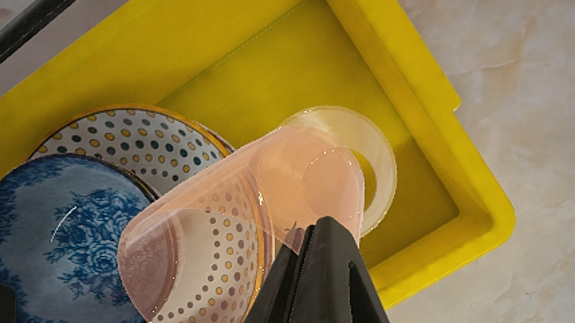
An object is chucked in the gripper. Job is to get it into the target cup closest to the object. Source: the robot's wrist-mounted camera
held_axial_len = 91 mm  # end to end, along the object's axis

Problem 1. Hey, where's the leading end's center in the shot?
[306, 181]
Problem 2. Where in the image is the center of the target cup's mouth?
[325, 176]
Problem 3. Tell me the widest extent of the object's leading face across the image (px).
120 px
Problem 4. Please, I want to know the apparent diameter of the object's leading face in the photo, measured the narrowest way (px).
98 px
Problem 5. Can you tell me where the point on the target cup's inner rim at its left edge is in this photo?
[259, 177]
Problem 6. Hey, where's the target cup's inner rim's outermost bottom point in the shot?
[325, 244]
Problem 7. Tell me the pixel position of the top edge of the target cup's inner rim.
[325, 108]
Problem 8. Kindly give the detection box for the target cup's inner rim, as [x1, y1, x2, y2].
[259, 108, 393, 243]
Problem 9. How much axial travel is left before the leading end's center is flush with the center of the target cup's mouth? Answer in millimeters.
Hard to tell from nearly end-on: about 27 to 52 mm. A look from the side would settle it.
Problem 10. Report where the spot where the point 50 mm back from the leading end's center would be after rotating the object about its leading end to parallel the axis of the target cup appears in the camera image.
[284, 172]
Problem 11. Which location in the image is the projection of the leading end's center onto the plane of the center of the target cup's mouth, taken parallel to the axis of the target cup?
[315, 184]
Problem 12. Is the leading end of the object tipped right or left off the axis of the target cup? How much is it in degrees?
right, 9.4°
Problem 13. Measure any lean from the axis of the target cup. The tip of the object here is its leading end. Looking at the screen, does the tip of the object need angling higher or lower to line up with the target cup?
Lower
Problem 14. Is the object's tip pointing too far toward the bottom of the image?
No
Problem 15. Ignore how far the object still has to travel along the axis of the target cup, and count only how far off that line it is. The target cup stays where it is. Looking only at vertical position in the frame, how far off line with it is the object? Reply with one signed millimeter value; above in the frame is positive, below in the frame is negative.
-5 mm
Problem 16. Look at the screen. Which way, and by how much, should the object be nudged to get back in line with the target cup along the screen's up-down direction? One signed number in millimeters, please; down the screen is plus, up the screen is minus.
-5 mm
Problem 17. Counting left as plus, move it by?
-6 mm
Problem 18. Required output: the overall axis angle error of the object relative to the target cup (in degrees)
34.1°
